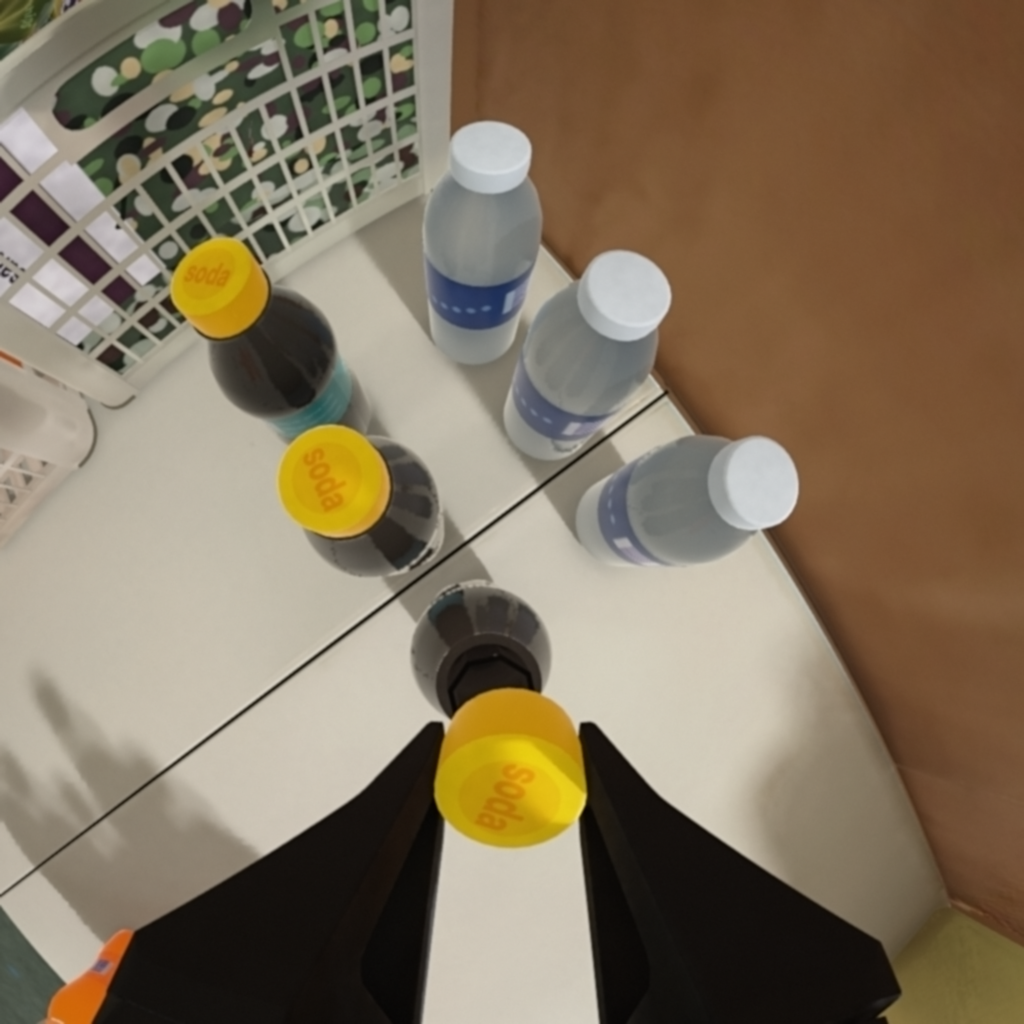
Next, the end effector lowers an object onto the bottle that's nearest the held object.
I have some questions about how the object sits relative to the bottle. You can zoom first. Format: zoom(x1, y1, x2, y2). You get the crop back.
zoom(340, 570, 600, 830)
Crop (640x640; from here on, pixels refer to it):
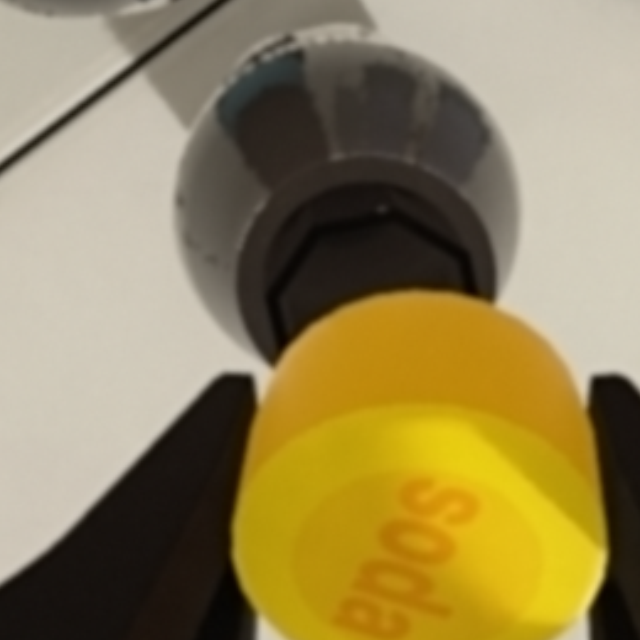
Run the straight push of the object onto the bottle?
No. Swing the object's back end 10° to the right and 11° toward the viewer, pivoting on its leading end. Move the object 1.0 mm to the left and 4.9 mm toward the viewer. Then slide it straight on.
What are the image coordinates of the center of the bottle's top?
(376,315)
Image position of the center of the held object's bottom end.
(422,432)
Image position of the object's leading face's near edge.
(375,295)
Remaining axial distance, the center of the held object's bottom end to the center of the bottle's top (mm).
Can't tell exactly when looking along the axis: about 13 to 28 mm. A side view would settle it.
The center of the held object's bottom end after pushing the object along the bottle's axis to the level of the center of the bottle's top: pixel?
(398,355)
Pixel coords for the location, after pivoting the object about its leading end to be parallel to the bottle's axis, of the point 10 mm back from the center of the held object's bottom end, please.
(435,473)
